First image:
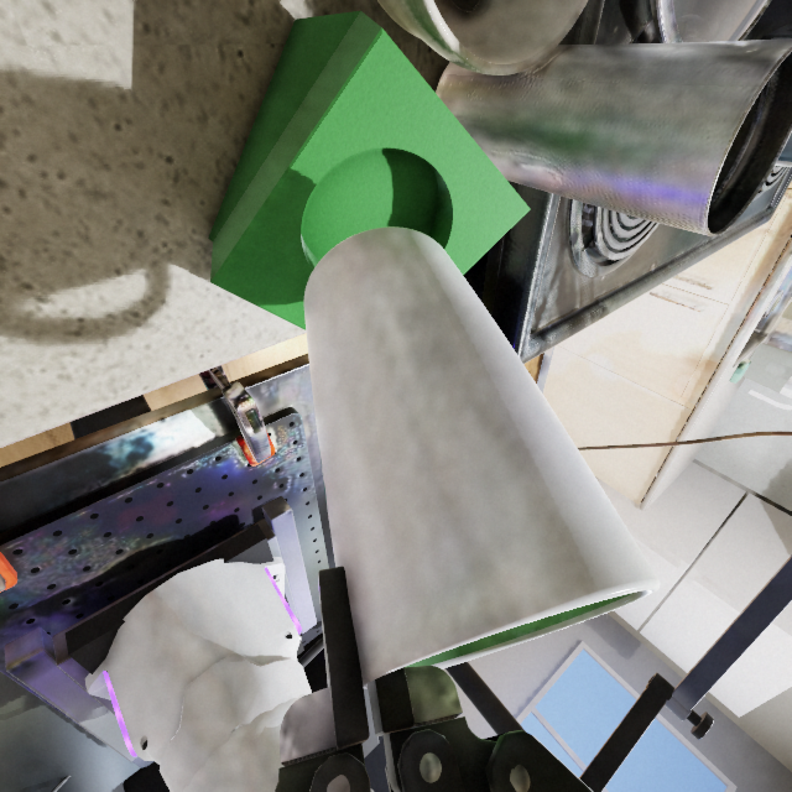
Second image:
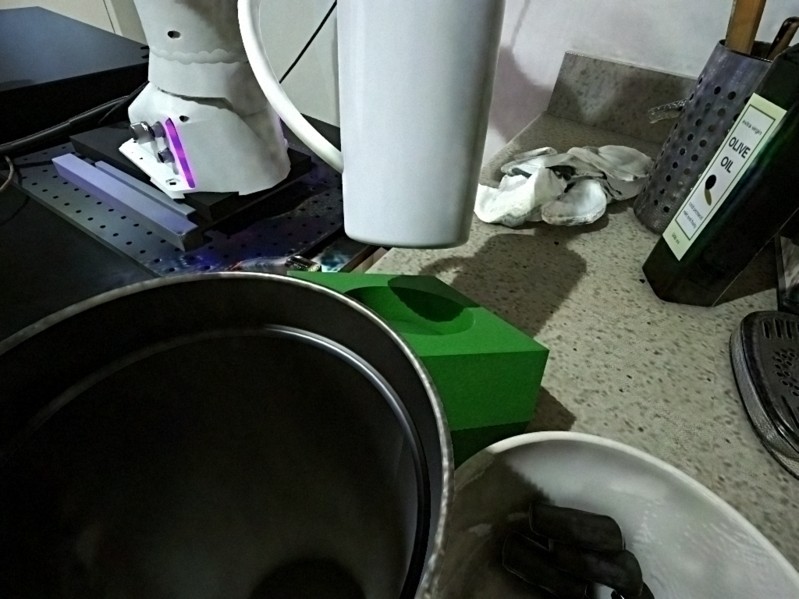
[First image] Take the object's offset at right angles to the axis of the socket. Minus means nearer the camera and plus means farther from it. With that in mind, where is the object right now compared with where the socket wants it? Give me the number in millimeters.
+6.8 mm
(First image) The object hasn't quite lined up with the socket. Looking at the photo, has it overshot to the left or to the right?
It has overshot to the left.
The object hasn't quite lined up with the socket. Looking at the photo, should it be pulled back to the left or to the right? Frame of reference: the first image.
It should be pulled back to the right.
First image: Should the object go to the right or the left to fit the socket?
It should go to the right.
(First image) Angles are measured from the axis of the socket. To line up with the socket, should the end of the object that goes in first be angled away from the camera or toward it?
away
